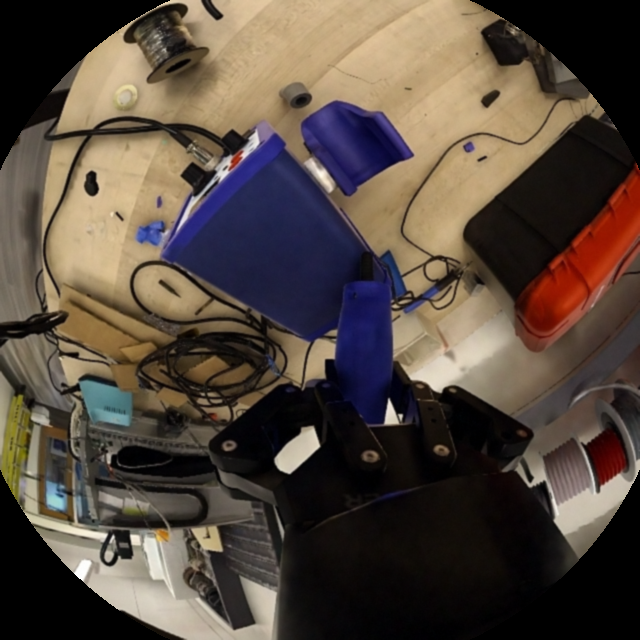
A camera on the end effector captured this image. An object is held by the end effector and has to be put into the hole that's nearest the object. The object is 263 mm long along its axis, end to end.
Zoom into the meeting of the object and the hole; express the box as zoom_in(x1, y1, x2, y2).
zoom_in(200, 60, 490, 350)
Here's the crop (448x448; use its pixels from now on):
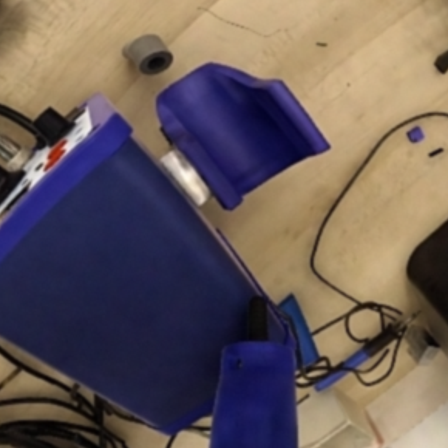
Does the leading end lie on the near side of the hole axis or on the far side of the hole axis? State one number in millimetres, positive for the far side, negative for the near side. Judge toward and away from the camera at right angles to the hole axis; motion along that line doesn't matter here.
4.4
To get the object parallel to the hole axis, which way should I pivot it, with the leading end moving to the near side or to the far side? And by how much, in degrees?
21° to the near side
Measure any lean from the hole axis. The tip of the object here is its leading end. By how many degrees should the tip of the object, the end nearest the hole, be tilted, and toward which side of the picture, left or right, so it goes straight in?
21° to the left
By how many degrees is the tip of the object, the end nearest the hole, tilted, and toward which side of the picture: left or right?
21° to the right
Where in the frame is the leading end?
(258, 297)
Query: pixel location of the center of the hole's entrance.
(156, 63)
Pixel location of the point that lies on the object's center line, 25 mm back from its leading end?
(257, 352)
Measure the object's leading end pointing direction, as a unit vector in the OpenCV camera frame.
[0.06, -0.99, 0.08]
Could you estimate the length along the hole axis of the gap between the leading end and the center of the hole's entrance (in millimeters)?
133.1
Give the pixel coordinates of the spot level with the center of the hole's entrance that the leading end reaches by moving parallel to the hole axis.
(144, 74)
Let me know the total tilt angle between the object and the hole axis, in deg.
29
